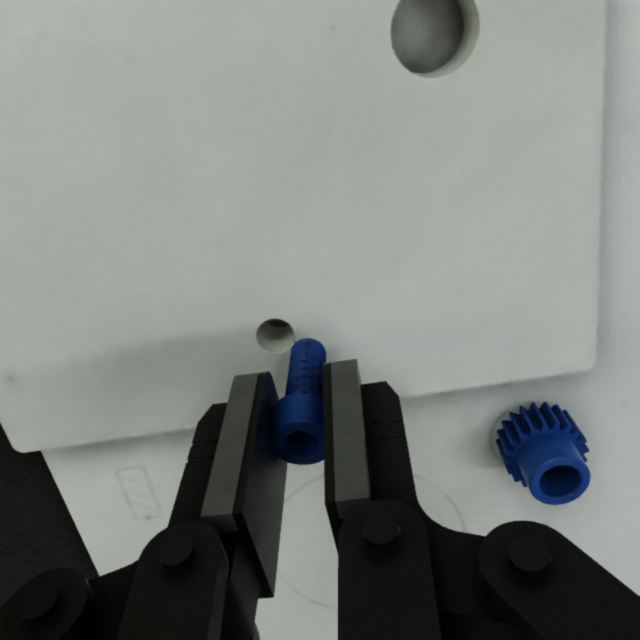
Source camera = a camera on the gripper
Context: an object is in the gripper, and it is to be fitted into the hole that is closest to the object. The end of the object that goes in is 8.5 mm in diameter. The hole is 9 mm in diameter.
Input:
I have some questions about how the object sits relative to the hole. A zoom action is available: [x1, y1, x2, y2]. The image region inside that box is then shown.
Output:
[240, 290, 400, 450]
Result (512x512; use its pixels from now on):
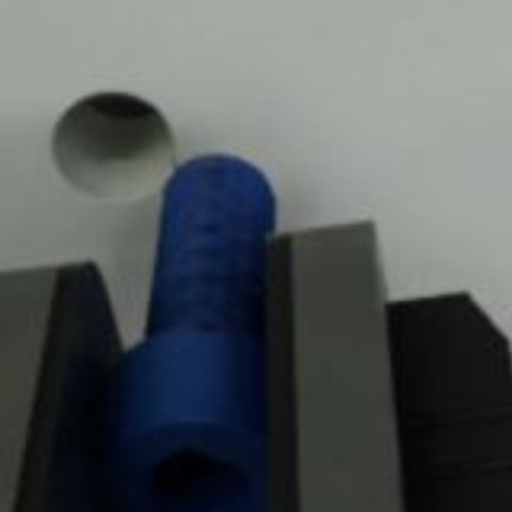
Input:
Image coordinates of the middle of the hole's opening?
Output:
(113, 148)
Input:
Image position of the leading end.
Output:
(219, 198)
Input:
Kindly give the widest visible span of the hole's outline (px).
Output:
120 px
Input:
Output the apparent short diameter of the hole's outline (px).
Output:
107 px
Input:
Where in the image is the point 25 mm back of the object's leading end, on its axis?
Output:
(202, 460)
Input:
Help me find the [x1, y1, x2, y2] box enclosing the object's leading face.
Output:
[162, 153, 276, 240]
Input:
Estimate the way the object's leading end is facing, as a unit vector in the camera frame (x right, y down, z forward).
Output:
[0.03, -0.61, 0.79]
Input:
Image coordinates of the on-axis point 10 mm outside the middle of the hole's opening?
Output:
(103, 214)
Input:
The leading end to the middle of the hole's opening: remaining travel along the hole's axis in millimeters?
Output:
4.9 mm
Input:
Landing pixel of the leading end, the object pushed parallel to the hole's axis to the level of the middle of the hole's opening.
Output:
(221, 166)
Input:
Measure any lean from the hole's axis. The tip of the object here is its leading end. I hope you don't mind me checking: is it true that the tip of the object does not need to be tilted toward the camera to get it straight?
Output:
Yes
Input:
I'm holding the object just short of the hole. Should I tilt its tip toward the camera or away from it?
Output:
Away from the camera.
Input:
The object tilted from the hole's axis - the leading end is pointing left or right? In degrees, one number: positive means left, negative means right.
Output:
0
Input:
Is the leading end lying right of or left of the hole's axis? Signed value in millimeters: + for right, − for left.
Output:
8.1
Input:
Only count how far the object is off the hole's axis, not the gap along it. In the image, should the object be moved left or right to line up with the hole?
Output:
Left
